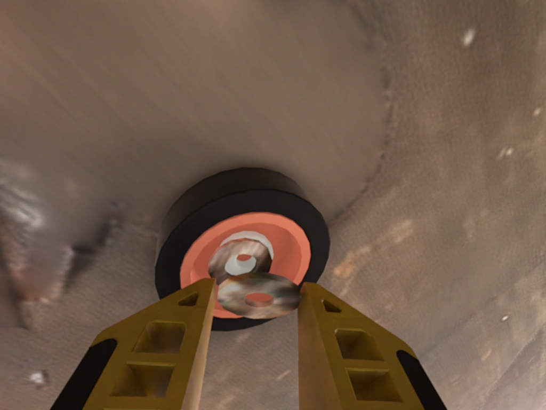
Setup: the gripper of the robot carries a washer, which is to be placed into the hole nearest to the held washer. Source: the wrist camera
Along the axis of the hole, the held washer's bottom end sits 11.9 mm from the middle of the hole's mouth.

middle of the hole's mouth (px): (248, 270)
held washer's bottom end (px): (259, 294)
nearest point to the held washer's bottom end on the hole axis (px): (254, 292)
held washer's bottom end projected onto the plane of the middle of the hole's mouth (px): (252, 272)
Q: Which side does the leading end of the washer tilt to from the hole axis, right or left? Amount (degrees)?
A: right, 16.6 deg
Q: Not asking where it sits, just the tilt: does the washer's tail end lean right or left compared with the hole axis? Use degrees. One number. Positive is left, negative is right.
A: 16.6
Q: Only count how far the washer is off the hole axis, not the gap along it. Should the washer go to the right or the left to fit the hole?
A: It should go to the left.
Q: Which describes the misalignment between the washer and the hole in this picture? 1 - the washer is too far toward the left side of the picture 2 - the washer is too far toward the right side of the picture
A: 2
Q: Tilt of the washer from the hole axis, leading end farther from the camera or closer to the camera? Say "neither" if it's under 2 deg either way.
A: closer
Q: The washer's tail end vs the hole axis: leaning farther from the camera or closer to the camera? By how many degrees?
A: farther, 12.3 deg
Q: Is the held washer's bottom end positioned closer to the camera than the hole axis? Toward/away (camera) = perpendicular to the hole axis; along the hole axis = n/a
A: no
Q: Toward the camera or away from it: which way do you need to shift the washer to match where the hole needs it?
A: Toward
